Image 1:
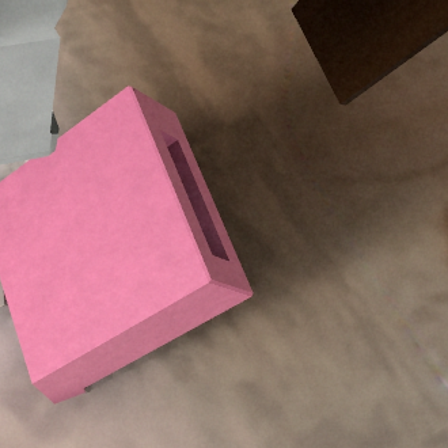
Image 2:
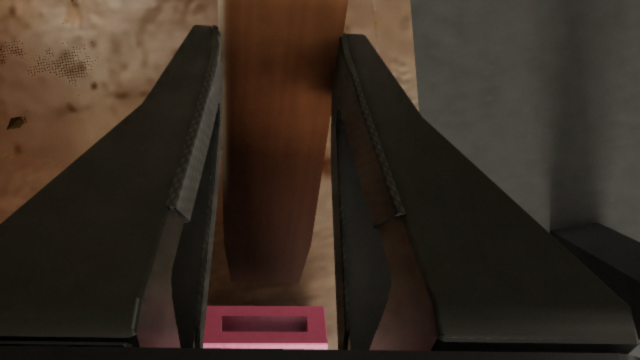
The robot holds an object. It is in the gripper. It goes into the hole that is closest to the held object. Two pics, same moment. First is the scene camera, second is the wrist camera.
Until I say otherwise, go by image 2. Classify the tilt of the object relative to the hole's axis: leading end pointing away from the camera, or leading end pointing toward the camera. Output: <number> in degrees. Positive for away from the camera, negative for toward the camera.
18
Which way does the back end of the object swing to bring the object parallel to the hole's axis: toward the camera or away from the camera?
Away
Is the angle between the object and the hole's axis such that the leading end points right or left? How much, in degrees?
Left, 1°
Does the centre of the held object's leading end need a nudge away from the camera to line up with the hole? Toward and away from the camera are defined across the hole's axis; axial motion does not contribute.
Yes
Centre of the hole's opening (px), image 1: (194, 194)
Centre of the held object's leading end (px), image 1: (317, 56)
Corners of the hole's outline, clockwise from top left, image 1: (159, 129), (177, 139), (229, 261), (212, 255)
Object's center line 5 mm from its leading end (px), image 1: (341, 34)
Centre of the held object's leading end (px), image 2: (265, 280)
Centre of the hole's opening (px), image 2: (264, 323)
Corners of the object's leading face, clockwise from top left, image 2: (230, 277), (299, 278), (299, 282), (230, 281)
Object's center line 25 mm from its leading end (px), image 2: (268, 231)
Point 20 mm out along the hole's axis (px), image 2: (266, 277)
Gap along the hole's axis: 33 mm
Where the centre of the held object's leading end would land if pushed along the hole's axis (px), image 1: (149, 170)
